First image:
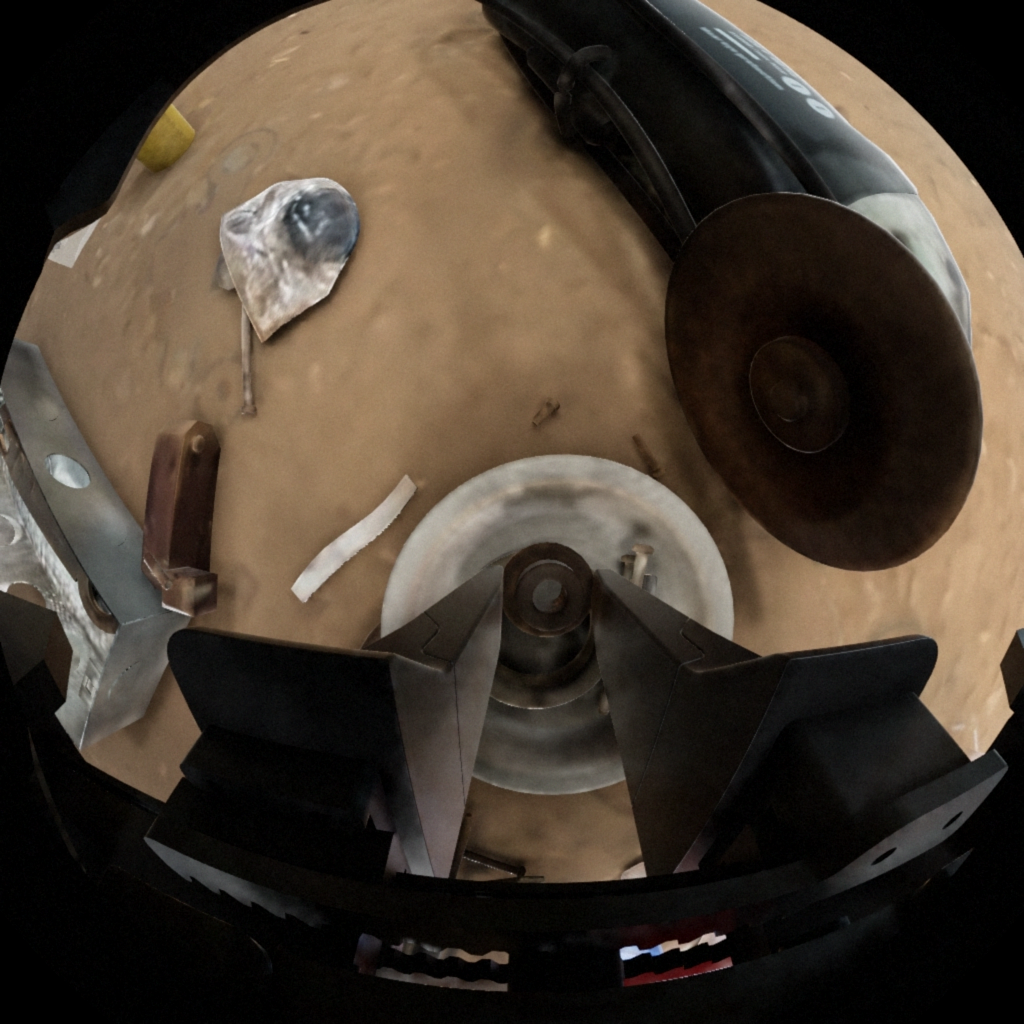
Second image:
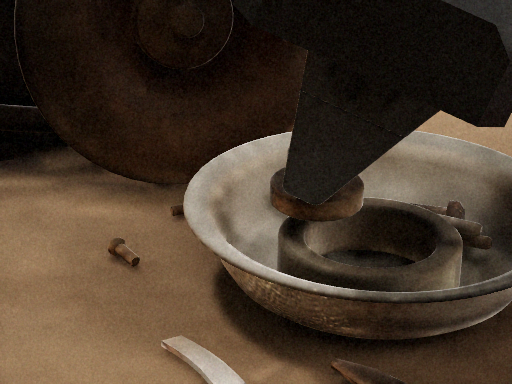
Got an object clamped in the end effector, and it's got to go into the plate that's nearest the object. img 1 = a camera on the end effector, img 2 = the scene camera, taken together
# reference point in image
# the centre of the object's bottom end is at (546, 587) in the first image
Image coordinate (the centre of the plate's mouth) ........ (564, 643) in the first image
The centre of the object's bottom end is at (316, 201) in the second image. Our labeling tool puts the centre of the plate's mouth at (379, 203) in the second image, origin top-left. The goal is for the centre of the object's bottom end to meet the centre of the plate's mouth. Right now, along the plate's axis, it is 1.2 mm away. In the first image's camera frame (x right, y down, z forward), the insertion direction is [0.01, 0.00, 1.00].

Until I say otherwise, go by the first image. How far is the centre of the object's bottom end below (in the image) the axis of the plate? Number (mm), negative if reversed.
-16.4

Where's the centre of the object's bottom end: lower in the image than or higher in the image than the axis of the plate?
Higher

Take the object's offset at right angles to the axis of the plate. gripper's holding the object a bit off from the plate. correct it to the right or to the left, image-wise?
to the right

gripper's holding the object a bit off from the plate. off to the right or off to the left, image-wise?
to the left
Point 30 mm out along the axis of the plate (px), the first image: (578, 682)
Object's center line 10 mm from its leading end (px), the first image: (548, 594)
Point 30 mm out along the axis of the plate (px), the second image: (385, 100)
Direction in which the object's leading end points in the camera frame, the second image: [-0.04, 0.90, 0.43]
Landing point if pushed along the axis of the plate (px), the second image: (315, 205)
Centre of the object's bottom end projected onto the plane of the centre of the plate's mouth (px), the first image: (545, 586)

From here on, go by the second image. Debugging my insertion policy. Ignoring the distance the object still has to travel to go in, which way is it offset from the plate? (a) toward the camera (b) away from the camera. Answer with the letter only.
a

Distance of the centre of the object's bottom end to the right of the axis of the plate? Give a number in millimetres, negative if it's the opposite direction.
-16.8

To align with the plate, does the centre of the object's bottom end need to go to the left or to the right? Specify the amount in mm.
16.8 mm right
